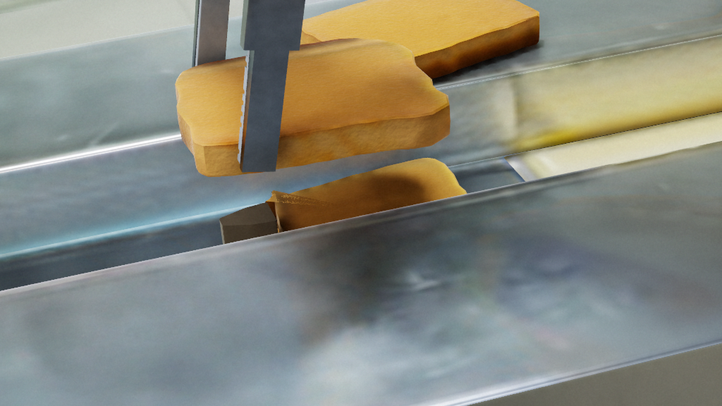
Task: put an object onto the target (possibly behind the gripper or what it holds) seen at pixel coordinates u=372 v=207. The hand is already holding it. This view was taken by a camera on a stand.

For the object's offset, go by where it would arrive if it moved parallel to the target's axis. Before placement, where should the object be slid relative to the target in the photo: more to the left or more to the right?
It should be slid more to the right.

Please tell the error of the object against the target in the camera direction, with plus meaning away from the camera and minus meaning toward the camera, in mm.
-2.1 mm
